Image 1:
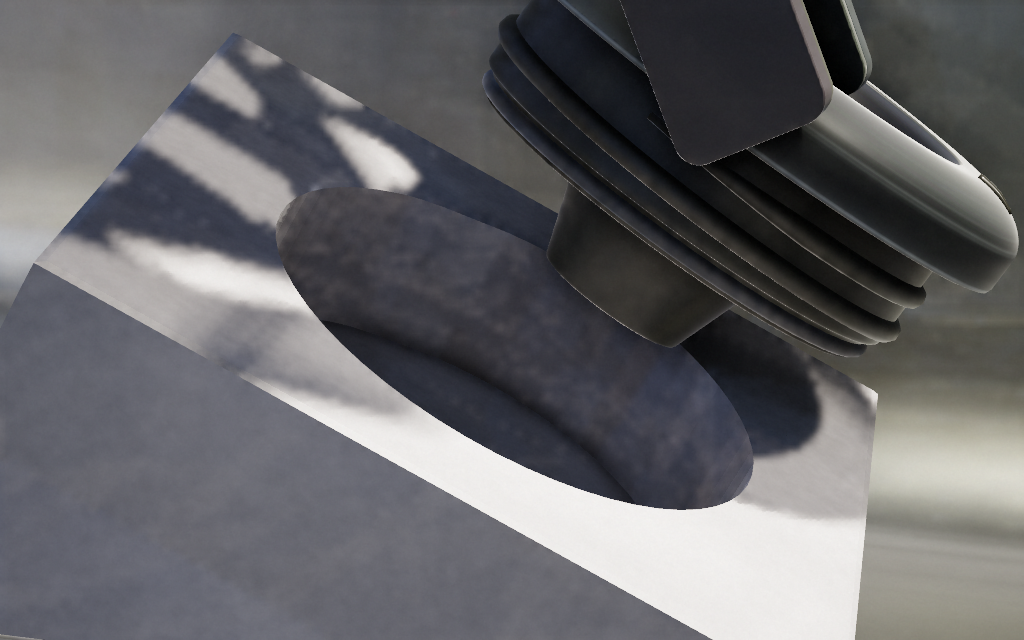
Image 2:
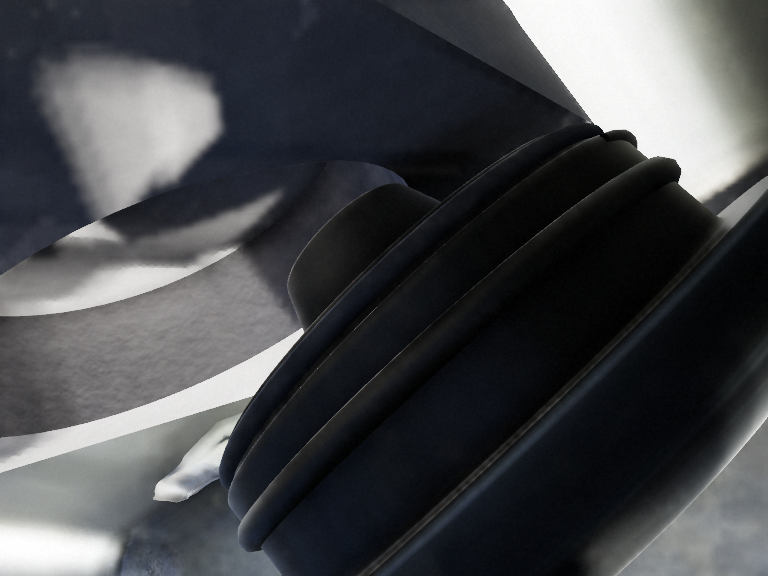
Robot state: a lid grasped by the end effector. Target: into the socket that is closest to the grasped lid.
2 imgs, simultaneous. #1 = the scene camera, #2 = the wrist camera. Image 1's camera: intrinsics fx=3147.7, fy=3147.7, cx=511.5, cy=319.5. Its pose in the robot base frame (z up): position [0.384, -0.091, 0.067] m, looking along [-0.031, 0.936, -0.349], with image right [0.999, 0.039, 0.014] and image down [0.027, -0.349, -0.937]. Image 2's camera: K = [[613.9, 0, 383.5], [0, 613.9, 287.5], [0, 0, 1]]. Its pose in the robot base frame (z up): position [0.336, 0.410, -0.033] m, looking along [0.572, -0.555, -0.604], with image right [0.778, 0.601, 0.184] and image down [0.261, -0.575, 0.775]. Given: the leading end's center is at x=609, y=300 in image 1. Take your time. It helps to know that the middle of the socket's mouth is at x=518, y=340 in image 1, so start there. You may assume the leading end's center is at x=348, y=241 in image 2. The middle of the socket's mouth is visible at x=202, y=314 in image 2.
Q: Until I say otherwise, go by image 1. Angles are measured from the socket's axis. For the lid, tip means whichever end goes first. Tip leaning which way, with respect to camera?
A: Toward the camera.
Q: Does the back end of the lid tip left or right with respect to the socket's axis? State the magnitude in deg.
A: 6 degrees right
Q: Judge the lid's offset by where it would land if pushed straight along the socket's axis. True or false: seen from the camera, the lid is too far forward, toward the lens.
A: False
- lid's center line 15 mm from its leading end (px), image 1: x=667, y=221
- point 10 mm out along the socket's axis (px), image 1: x=551, y=284
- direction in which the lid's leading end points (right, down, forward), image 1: [-0.58, 0.79, 0.18]
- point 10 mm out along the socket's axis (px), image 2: x=228, y=368
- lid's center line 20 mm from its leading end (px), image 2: x=437, y=335
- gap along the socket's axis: 3 mm
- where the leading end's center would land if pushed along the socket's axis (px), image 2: x=338, y=225
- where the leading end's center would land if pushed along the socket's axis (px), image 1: x=599, y=317
